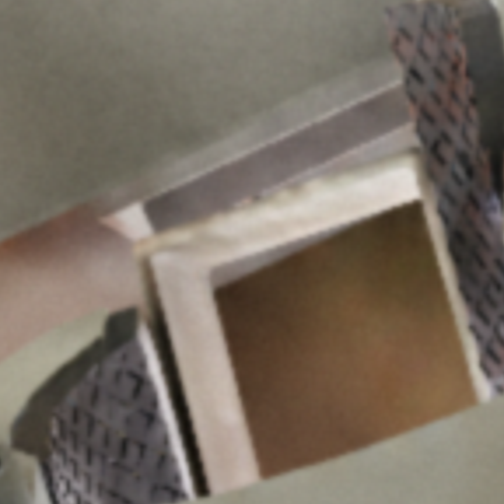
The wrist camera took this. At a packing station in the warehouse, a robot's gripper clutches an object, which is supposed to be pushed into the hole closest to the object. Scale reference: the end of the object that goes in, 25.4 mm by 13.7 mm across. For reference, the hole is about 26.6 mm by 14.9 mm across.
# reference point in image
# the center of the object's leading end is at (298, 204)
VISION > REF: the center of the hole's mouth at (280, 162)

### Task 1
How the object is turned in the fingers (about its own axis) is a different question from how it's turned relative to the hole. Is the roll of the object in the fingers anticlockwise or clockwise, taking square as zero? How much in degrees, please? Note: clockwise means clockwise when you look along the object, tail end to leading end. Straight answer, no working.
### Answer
Anticlockwise, 10°
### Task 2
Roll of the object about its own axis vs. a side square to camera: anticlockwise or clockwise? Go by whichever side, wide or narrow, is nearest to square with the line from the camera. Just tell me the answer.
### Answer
Anticlockwise
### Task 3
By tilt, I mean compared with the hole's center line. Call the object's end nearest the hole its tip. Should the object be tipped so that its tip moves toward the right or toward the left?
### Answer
Its tip should move toward the left.
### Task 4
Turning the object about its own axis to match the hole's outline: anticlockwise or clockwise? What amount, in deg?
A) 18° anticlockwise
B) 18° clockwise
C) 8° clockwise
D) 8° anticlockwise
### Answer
C
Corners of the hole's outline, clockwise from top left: (113, 215), (416, 75), (432, 114), (156, 241)
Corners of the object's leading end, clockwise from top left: (129, 242), (422, 143), (457, 169), (188, 259)
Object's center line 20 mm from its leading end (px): (364, 436)
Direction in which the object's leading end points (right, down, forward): [-0.28, -0.94, 0.17]
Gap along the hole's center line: 4 mm
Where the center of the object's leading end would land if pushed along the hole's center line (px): (279, 162)
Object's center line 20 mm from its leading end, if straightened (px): (397, 424)
